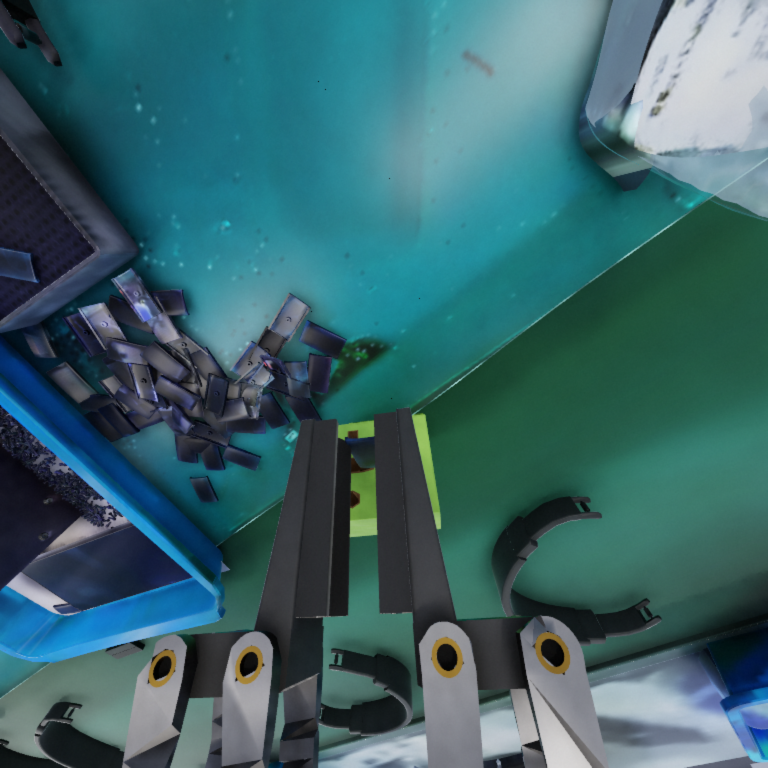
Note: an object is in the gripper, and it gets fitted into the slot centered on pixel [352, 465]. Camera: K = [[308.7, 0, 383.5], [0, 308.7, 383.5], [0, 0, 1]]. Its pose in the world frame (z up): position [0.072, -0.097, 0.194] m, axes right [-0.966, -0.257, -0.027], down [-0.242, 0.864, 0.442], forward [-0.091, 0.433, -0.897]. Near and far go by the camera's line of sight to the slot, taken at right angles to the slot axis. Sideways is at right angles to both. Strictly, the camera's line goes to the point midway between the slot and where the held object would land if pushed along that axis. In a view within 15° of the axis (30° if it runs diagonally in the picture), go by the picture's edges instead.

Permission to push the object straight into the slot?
Not yet. Move the object 9.9 mm left and 13.2 mm away from the camera. Then guide it straight in.
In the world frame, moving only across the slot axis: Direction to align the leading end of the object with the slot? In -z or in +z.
-z
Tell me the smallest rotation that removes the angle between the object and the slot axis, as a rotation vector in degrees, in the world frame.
[0, 0, 0]
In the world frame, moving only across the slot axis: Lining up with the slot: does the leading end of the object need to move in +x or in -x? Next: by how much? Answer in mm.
14.9 mm +x
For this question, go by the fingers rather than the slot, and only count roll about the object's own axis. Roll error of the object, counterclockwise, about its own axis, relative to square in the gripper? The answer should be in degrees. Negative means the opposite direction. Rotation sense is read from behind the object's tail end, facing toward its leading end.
+0.2
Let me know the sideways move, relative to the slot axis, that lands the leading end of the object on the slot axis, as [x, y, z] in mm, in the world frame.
[14.9, 3.0, -6.5]
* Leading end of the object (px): (376, 465)
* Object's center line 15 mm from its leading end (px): (370, 451)
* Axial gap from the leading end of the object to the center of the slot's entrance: 14.9 mm
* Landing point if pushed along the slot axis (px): (382, 476)
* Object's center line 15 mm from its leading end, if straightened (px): (370, 451)
